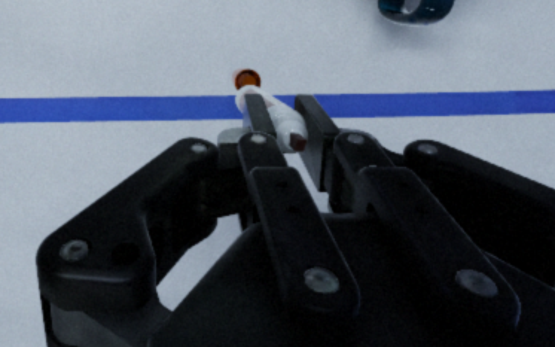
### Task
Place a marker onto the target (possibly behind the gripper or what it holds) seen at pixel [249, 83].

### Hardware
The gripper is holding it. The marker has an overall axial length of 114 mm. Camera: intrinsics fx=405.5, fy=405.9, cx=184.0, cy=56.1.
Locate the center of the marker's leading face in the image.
[250, 99]

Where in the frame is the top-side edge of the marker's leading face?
[250, 84]

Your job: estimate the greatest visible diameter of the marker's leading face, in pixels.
29 px

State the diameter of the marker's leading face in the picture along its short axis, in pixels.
29 px

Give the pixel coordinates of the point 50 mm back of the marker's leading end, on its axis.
[265, 113]

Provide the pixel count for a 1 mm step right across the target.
1.5

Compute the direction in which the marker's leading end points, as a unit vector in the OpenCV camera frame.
[0.02, -0.03, 1.00]

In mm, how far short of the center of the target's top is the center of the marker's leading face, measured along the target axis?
Hard to tell from nearly end-on: roughly 8 to 36 mm. A look from the side would help.

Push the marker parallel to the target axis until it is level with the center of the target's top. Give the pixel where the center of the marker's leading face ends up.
[240, 91]

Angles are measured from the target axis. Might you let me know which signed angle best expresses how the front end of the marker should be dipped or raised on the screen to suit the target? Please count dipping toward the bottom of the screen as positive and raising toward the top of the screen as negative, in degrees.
-3°

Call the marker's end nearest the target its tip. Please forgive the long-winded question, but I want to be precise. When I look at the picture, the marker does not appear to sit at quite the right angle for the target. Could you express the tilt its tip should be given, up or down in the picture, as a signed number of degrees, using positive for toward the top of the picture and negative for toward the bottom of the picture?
+3°

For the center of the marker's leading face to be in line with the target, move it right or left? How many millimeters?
right, 6.0 mm

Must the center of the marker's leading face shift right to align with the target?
yes

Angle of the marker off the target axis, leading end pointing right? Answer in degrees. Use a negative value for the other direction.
4

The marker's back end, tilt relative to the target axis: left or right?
left

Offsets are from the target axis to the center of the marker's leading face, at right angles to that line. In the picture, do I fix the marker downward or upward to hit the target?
Fix it upward in the picture.
